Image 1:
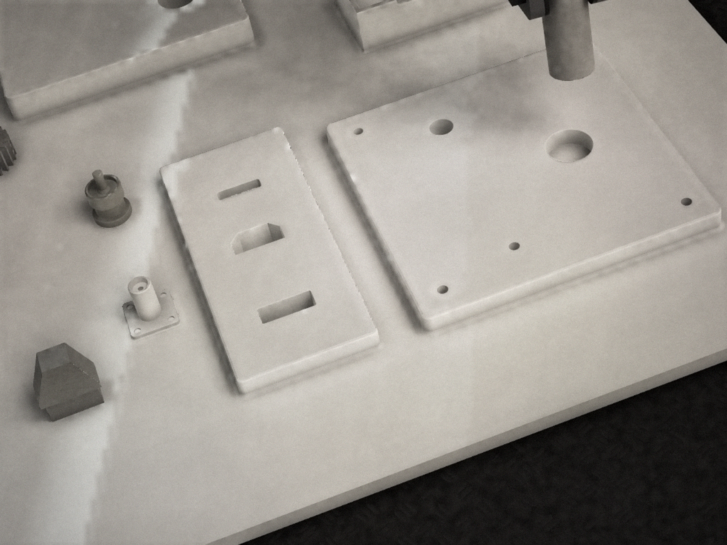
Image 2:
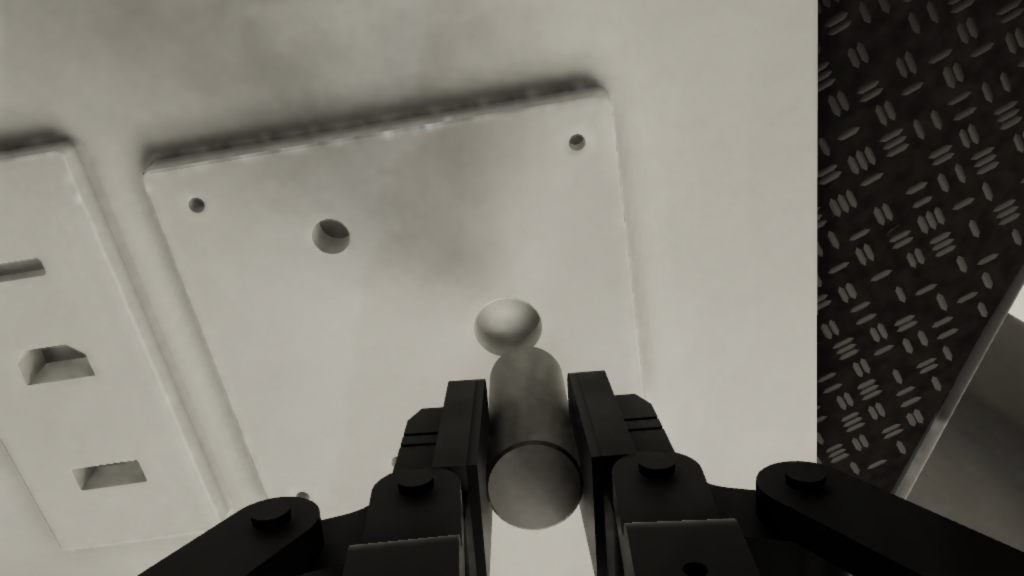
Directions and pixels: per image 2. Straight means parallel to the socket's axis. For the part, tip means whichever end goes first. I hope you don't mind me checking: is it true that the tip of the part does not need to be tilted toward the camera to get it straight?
No
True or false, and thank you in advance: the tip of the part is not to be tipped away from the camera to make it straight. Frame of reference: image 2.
True
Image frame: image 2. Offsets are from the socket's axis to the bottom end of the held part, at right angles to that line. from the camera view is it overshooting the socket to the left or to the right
to the right
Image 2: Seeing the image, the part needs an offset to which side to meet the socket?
The left
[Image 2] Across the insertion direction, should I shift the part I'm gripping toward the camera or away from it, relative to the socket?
I should shift it away from the camera.
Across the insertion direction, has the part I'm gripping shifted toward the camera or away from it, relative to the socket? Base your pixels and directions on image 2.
It has shifted toward the camera.
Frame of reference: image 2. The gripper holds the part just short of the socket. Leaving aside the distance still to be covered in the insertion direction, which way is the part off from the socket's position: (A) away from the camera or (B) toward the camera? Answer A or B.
B
